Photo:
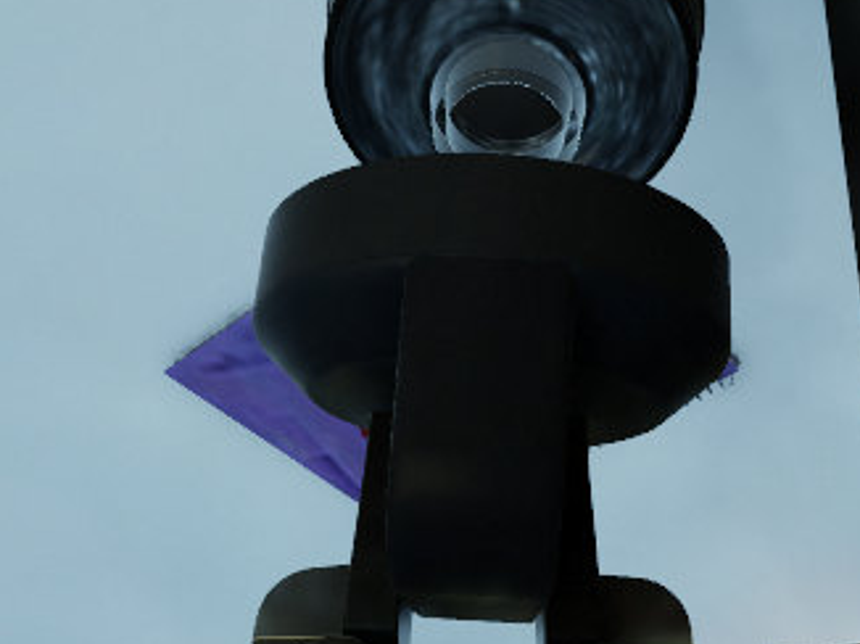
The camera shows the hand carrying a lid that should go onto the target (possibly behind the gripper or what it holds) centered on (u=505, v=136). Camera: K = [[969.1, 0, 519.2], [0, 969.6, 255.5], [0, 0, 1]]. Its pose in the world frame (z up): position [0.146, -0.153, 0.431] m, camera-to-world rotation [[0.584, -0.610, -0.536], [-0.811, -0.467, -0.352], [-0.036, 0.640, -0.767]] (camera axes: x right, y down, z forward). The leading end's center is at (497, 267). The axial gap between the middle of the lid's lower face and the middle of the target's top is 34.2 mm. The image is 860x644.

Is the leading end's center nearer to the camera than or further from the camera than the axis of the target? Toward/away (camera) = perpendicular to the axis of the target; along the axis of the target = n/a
Further
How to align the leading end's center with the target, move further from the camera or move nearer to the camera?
Nearer
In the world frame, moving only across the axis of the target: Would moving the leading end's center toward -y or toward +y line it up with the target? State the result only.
+y
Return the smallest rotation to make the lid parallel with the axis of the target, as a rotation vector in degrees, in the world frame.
[-14, 22, 0]
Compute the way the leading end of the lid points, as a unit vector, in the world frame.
[0.36, 0.24, -0.90]
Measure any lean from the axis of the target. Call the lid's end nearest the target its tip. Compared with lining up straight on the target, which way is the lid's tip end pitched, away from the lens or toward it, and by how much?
Toward the lens, 25.7°
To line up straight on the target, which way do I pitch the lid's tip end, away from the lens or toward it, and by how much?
Away from the lens, 25.7°
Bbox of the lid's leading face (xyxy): [266, 150, 729, 343]
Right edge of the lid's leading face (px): (722, 283)
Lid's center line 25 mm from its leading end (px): (487, 414)
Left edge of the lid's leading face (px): (269, 251)
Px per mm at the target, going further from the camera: 4.4
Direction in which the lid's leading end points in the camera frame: [0.05, -0.91, 0.41]
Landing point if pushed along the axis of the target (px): (507, 152)
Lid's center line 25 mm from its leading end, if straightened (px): (488, 378)
